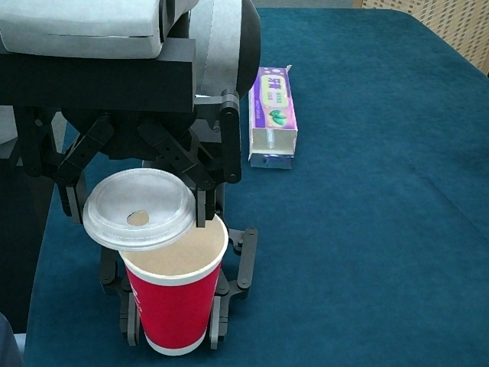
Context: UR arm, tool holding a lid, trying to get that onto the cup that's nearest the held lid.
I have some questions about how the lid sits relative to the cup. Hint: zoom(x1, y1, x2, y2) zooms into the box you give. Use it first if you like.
zoom(20, 77, 310, 367)
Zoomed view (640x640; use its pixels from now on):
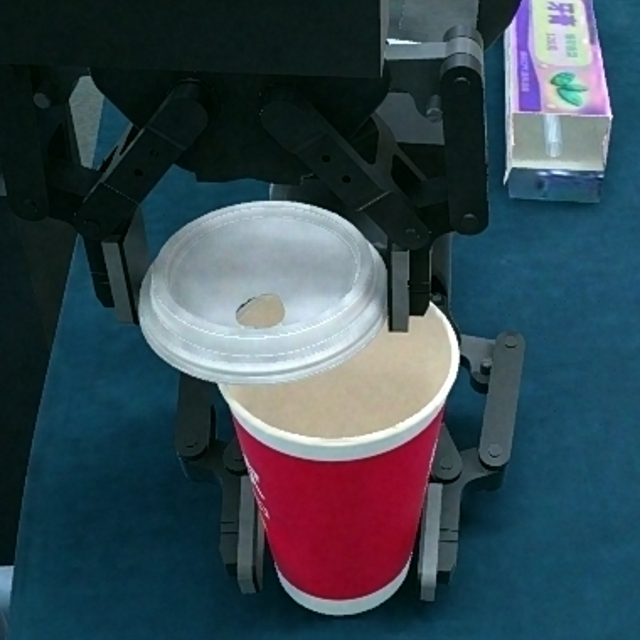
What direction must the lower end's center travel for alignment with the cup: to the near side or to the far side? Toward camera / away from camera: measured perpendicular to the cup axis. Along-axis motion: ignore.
near side
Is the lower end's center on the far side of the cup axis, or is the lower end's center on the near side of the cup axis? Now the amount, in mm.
21.8 mm to the far side
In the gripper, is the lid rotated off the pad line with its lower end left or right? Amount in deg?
0°
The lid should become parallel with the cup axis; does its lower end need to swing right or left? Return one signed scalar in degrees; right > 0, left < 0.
-1
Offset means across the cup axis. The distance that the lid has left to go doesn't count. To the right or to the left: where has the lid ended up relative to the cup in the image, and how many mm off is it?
To the left, 22.3 mm
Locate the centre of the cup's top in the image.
[338, 350]
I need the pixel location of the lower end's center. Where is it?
[267, 297]
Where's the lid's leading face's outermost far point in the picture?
[266, 223]
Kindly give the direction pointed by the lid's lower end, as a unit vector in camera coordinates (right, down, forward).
[-0.05, 0.79, 0.61]
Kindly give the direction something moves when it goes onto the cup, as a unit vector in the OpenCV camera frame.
[-0.07, 0.78, 0.62]
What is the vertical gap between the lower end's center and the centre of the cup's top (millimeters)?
5.3
